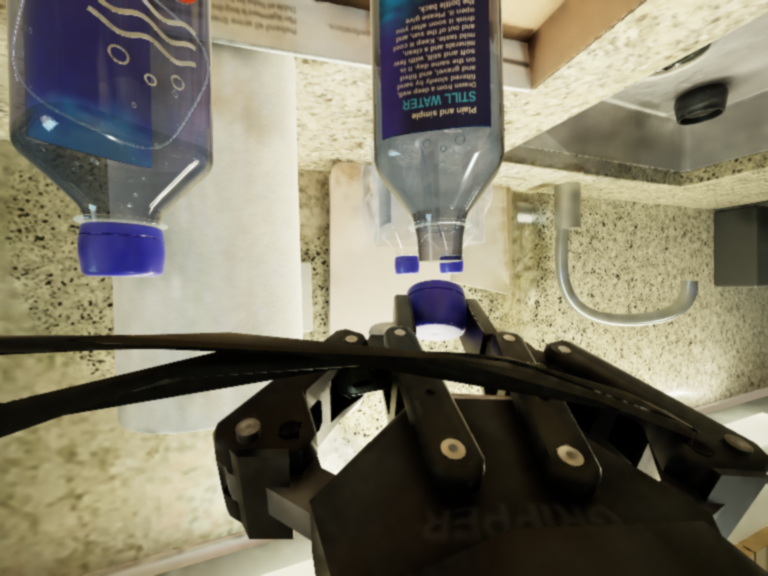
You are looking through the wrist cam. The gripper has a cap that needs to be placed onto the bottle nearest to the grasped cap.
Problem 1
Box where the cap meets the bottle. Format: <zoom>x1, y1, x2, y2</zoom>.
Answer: <zoom>380, 230, 510, 360</zoom>
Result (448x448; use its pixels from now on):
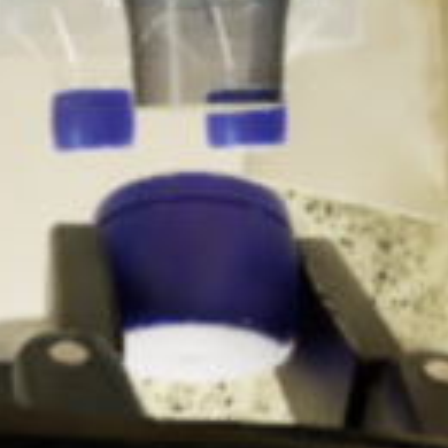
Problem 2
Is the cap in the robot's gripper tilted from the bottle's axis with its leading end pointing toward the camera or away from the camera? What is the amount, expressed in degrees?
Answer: 28° away
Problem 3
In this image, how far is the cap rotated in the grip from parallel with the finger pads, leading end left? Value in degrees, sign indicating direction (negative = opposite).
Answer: -1
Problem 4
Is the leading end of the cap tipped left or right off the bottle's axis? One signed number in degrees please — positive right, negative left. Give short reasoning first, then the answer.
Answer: Leading end at (189,215)
20 mm back along its center line: (192,342)
If it were straight, that would be at (192,348)
The difference has a component of 0.2 px right
At about 6.93 px/mm, that's 0.2 / 6.93 = 0.0 mm
Its rear end leans asin(0.0 / 20) = 0° that way
Answer: 0
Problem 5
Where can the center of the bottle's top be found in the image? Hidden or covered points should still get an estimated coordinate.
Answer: (207,109)
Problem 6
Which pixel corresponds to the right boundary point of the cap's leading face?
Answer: (290,213)
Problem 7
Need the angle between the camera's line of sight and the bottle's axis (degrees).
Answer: 87
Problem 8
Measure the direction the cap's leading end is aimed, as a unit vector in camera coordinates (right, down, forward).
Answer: [0.05, -0.89, 0.44]
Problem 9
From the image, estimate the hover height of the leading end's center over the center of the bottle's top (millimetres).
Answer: 16.0
